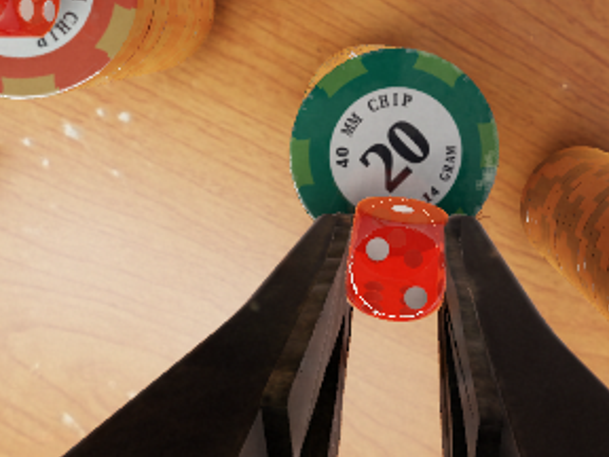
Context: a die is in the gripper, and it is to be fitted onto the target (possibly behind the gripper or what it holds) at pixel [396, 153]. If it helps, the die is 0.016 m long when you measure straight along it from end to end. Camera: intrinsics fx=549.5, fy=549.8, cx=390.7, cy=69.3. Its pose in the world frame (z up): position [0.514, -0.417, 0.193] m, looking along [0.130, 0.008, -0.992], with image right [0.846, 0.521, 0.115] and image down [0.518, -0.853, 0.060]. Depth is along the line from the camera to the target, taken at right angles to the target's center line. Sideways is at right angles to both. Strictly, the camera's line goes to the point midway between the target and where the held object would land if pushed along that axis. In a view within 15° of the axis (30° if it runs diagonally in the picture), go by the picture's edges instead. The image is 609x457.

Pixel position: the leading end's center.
x=397, y=238

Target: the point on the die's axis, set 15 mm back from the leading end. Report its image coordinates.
x=396, y=271

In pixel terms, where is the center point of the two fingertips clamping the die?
x=396, y=243

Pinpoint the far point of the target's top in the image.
x=437, y=247

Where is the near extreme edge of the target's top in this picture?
x=354, y=56

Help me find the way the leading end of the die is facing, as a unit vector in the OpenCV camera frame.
[0.02, -0.04, 1.00]

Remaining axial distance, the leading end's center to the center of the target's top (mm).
Can't tell exactly when looking along the axis: roughly 0 to 9 mm. A look from the side would settle it.

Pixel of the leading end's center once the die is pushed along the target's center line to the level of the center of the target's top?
x=395, y=233

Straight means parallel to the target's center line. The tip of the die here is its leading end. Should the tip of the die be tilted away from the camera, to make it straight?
No

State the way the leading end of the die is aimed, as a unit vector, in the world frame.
[0.12, 0.05, -0.99]

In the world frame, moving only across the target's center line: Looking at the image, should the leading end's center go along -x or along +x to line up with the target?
-x

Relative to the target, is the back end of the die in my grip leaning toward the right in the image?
No

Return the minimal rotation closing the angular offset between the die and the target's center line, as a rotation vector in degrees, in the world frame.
[-3, 7, 0]

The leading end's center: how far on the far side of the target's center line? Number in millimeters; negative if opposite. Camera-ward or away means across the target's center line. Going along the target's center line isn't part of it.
14.0

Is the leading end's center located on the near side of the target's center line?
no
